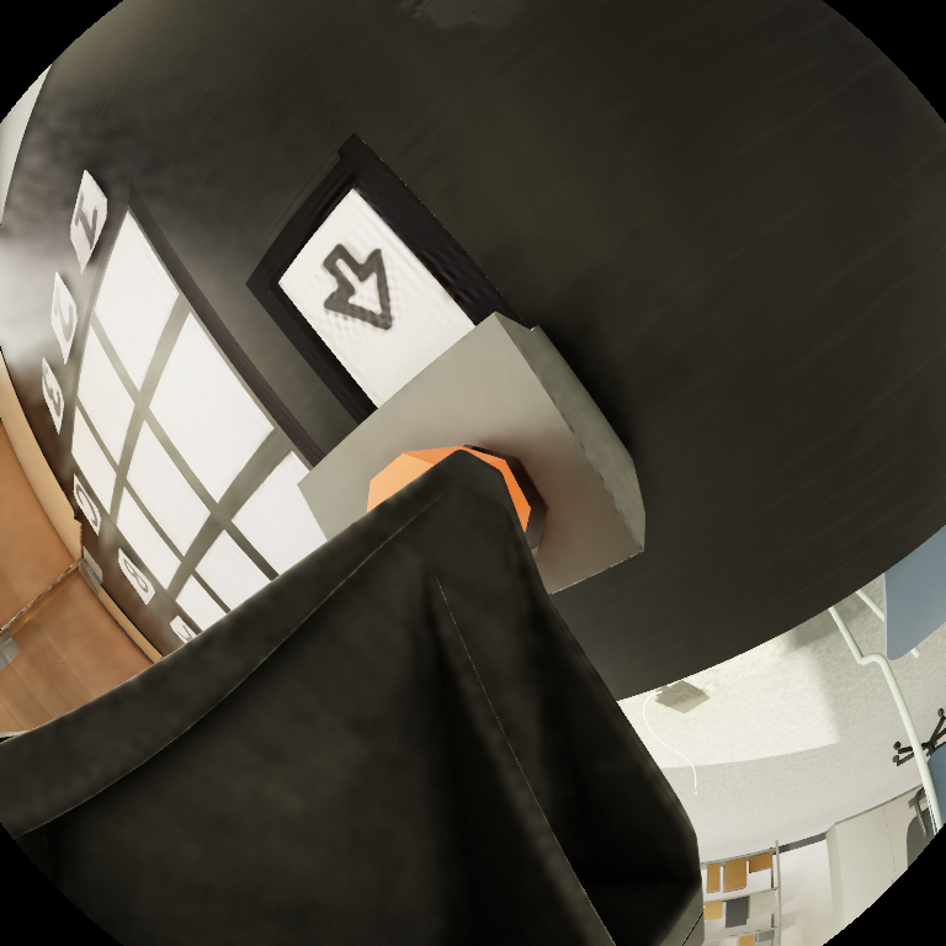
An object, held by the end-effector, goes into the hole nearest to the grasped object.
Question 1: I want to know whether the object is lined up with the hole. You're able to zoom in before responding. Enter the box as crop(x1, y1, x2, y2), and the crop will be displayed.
crop(370, 390, 600, 620)
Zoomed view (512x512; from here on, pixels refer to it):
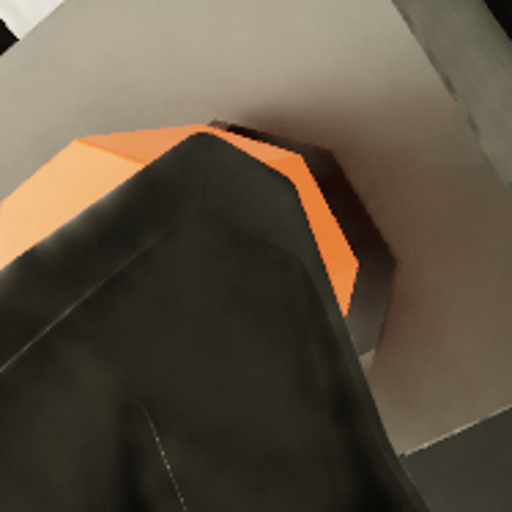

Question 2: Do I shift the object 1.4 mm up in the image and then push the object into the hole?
No. That move goes the wrong way. Swing the object's rear end 10° right and 3° down in the image, pivoting on its leading end. Shift the object 1.4 mm down in the image. Then slide it straight in.
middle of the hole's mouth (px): [244, 275]
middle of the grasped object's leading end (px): [226, 271]
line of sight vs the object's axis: 36°
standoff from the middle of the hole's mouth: 3.7 mm
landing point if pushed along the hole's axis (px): [239, 262]
